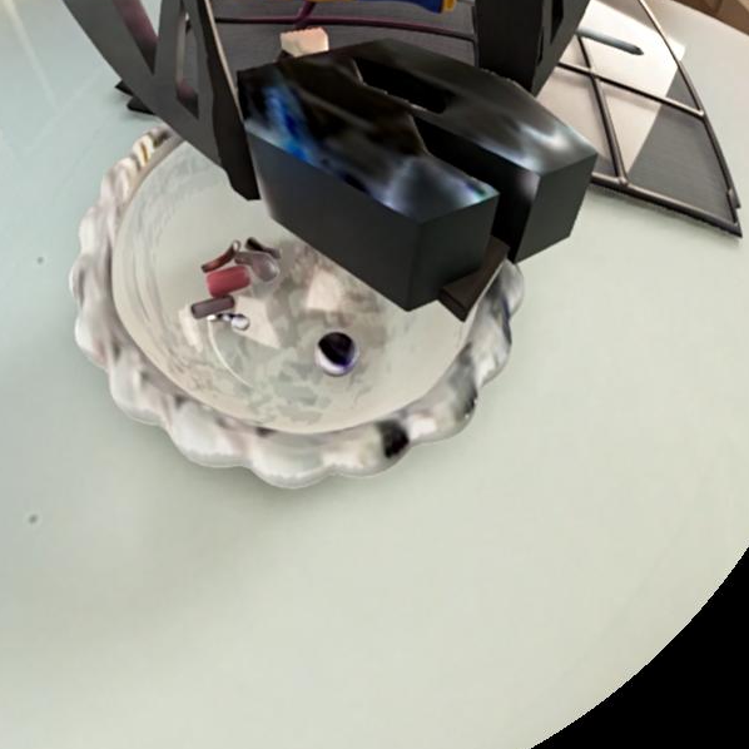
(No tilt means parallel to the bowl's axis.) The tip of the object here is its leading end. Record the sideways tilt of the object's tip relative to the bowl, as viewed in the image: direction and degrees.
Right, 4.4°
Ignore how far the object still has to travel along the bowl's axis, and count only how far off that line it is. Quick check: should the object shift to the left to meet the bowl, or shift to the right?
It should shift to the left.
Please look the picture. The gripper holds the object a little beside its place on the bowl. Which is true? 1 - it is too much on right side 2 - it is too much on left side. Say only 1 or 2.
1
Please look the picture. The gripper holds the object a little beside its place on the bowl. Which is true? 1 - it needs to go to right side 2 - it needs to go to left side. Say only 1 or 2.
2
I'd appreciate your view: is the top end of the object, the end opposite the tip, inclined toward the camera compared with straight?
No
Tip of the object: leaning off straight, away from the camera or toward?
Toward
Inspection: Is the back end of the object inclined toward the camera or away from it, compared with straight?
The back end is inclined 8.8° away from the camera.
